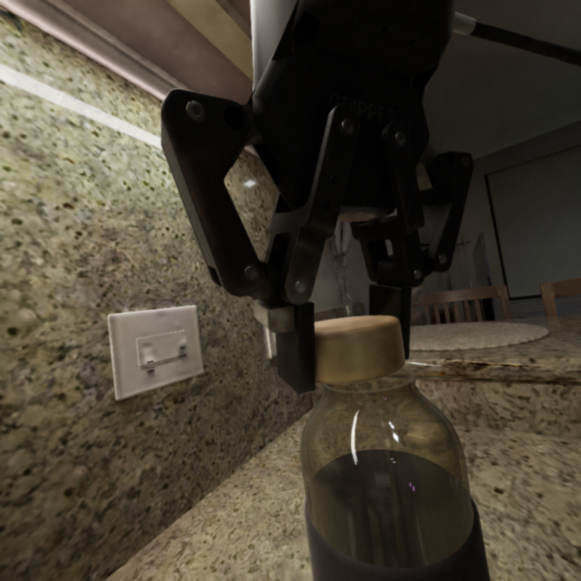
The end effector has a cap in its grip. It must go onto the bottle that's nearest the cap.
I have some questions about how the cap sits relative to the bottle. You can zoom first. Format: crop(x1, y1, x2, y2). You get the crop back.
crop(260, 240, 500, 480)
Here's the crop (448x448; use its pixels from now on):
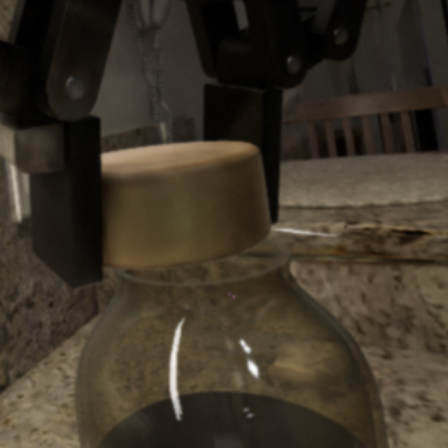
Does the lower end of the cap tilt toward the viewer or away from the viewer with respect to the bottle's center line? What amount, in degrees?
Away, 1°
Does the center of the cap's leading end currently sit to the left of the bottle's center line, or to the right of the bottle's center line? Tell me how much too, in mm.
Left, 6.8 mm
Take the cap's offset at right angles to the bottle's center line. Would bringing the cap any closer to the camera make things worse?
No
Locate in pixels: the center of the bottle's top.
(197, 254)
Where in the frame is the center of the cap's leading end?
(166, 237)
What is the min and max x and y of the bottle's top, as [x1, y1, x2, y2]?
[112, 232, 290, 285]
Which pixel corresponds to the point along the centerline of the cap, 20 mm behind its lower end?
(155, 159)
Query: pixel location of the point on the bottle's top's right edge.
(289, 247)
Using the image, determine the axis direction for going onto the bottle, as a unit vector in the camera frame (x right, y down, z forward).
[0.14, 0.99, -0.05]
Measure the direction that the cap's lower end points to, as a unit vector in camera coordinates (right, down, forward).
[0.13, 0.99, -0.03]
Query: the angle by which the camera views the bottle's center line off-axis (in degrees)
74°
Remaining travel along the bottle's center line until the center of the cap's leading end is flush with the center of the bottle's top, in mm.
3.3 mm
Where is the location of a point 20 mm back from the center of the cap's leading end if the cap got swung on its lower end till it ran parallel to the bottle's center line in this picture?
(154, 158)
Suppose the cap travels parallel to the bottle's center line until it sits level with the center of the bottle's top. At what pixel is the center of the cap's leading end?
(167, 250)
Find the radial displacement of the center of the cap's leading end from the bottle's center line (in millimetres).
8.6 mm
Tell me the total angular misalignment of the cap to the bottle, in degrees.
2°
